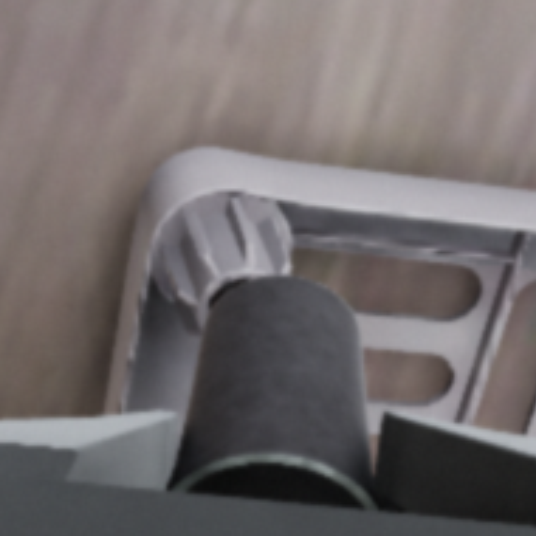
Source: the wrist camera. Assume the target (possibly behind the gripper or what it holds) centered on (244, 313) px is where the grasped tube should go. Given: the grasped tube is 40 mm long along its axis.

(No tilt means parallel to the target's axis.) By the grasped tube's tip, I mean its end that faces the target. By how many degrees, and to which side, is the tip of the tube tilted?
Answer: 15° to the right

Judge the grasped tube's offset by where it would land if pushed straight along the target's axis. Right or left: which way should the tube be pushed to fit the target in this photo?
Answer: It should be pushed to the left.

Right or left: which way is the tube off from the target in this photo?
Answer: It's off to the right.

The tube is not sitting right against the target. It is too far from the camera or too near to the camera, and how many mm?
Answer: Too near to the camera, by 1 mm.

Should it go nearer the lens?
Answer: No

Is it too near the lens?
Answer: Yes

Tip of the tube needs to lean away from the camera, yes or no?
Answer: Yes
